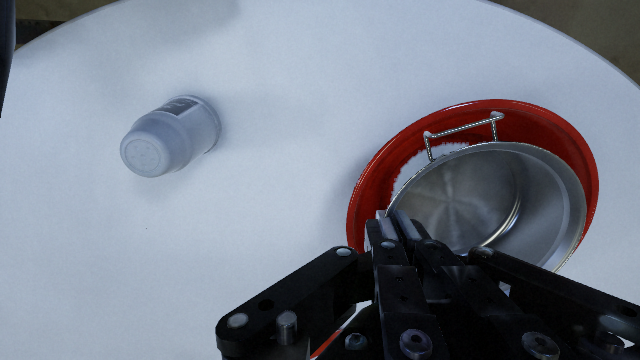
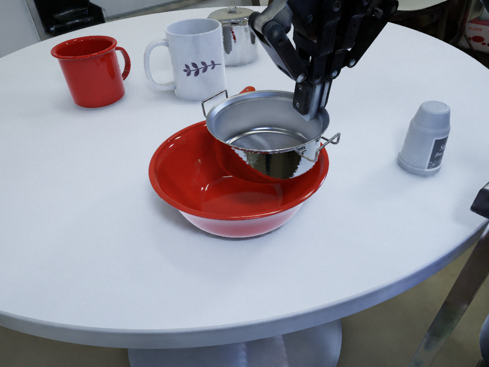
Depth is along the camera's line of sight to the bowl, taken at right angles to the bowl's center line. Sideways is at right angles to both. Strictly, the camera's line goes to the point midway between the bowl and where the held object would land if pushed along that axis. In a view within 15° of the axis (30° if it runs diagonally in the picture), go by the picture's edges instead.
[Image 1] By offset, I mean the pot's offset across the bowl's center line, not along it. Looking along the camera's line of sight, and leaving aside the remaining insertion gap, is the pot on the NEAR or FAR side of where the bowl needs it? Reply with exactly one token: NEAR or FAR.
NEAR

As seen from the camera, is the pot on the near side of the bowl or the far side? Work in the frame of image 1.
near
